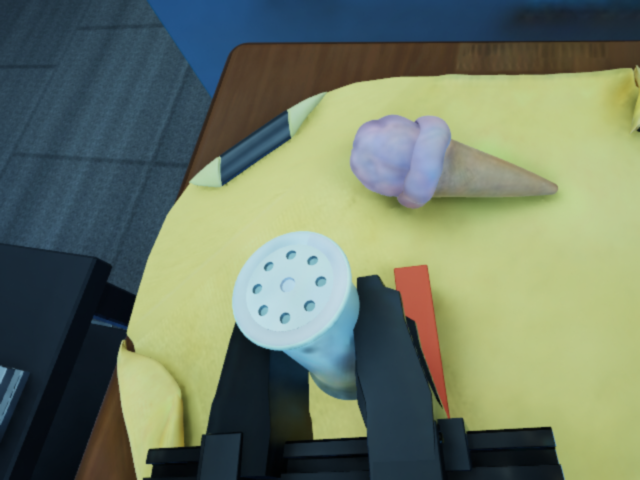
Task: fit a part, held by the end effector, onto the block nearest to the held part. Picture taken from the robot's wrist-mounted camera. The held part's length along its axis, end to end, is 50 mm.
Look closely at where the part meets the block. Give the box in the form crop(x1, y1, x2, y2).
crop(250, 150, 580, 480)
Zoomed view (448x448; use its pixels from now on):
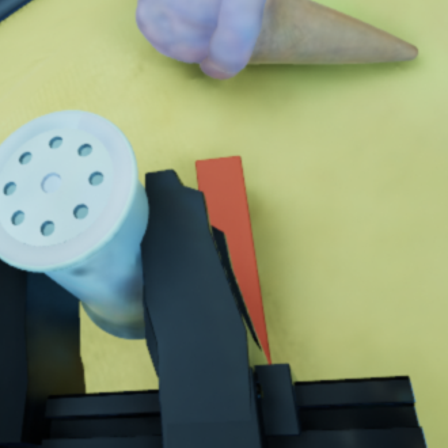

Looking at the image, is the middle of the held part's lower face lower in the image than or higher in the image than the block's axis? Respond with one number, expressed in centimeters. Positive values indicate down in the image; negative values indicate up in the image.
-0.57

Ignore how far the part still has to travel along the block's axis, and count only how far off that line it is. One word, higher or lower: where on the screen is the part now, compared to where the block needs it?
higher

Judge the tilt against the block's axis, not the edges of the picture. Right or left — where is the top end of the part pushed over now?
It is pushed over to the left.

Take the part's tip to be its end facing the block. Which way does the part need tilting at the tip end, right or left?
Left

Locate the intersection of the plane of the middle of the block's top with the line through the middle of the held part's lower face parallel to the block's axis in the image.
(156, 291)

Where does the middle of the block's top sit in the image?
(237, 311)

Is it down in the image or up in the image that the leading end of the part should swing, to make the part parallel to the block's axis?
up

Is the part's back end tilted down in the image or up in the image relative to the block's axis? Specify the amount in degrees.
up, 9°

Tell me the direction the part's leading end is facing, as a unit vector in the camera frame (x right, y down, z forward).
[0.35, 0.50, 0.79]

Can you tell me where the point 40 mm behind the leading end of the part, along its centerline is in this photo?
(73, 206)

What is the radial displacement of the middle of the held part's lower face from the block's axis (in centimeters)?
2.22 cm
